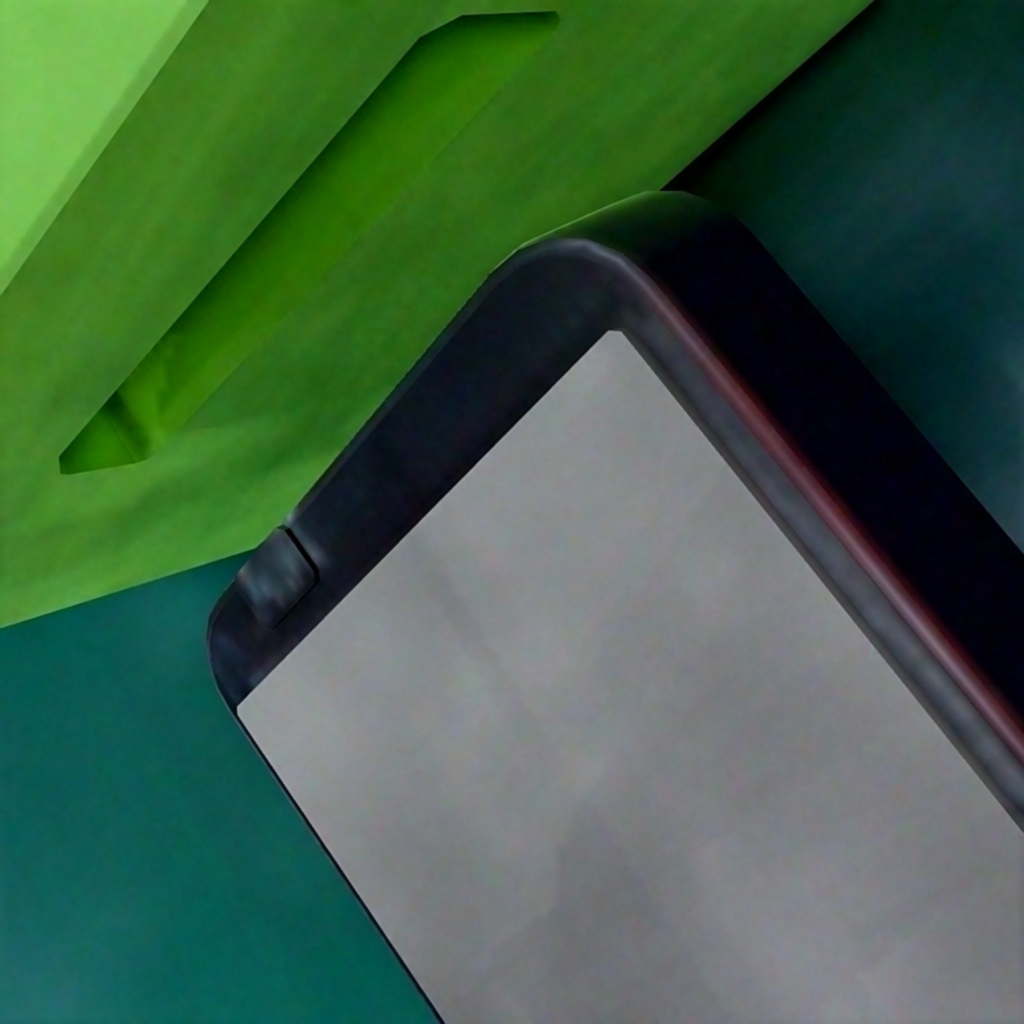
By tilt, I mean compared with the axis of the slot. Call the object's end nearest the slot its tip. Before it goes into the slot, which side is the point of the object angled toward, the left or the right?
It's angled toward the left.
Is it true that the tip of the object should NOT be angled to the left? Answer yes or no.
yes
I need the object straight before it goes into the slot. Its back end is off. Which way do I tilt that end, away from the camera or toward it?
Away from the camera.
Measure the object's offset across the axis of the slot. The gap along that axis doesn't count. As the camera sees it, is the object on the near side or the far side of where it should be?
the near side
